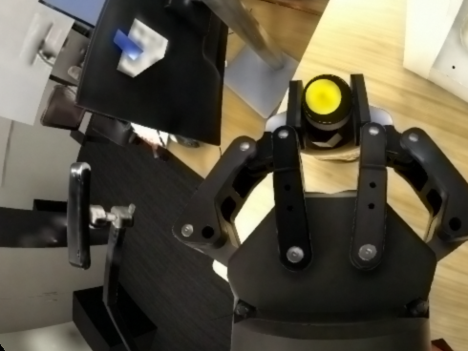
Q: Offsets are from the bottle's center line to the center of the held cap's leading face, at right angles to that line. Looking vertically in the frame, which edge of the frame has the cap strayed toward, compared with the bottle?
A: The top edge
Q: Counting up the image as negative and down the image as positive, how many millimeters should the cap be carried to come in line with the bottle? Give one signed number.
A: +9.4 mm
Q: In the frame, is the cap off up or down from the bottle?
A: up
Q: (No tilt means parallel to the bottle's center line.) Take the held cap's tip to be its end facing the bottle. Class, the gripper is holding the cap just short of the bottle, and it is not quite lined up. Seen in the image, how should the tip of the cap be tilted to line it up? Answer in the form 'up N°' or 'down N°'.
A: down 9°
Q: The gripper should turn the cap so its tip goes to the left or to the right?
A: So the tip goes to the right.
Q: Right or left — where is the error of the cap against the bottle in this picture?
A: Right
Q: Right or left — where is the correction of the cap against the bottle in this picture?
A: Left
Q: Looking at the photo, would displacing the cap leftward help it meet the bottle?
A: Yes
